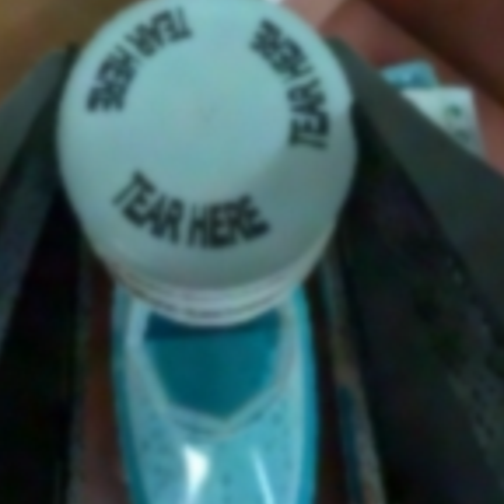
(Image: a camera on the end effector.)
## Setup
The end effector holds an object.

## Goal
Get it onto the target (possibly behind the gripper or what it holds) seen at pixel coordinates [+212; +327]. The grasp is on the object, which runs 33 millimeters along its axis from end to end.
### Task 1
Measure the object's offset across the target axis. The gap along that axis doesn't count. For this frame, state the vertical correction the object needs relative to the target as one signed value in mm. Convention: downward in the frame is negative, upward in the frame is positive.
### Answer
-14.7 mm
